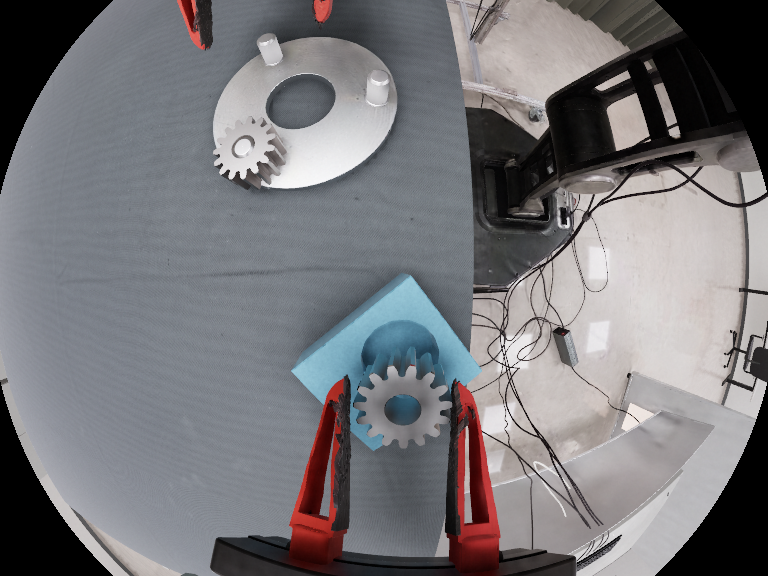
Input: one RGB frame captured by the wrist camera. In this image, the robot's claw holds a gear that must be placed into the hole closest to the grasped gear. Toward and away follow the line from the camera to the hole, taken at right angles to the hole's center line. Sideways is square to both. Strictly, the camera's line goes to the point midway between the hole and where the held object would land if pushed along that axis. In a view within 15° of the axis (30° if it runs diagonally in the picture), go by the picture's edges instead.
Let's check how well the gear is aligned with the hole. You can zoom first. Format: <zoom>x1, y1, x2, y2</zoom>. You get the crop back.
<zoom>310, 310, 470, 470</zoom>
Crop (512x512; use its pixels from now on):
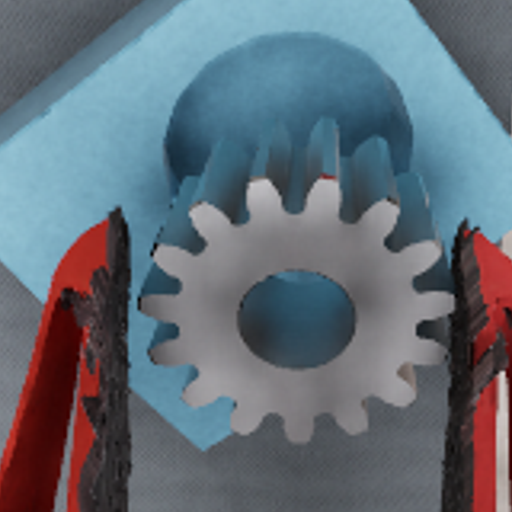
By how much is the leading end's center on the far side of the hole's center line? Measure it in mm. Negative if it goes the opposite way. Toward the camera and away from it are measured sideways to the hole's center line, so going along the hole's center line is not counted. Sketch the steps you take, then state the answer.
Leading end at (302, 241), hole at (290, 154)
Gap along the axis ≈ 17.5 mm
Pushed straight in, it lands at (287, 198)
Its miss has a component of 40.0 px further from the camera
Scale that way ≈ 5.19 px/mm
Offset = 40.0 / 5.19 = 7.7 mm
Answer: +7.7
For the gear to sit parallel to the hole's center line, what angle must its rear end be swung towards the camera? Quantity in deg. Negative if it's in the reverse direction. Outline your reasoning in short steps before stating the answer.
Leading end at (302, 241)
20 mm back along its center line: (298, 301)
If it were straight, that would be at (324, 302)
The difference has a component of 9.3 px nearer to the camera
At about 6.07 px/mm, that's 9.3 / 6.07 = 1.5 mm
Its rear end leans asin(1.5 / 20) = 4° that way, so its leading end points further from the camera
Answer: -4
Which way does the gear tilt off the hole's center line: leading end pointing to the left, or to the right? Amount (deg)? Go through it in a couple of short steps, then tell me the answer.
Leading end at (302, 241)
20 mm back along its center line: (298, 301)
If it were straight, that would be at (324, 302)
The difference has a component of 24.3 px to the left
At about 7.32 px/mm, that's 24.3 / 7.32 = 3.3 mm
Its rear end leans asin(3.3 / 20) = 9° that way, so its leading end points to the right
Answer: 9° right
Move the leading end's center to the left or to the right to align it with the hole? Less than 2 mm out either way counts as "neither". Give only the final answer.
Right
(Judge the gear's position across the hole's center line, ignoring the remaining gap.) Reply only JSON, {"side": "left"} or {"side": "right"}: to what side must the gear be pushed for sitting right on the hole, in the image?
{"side": "right"}
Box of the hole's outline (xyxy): [162, 31, 411, 266]
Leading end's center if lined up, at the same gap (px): (306, 192)
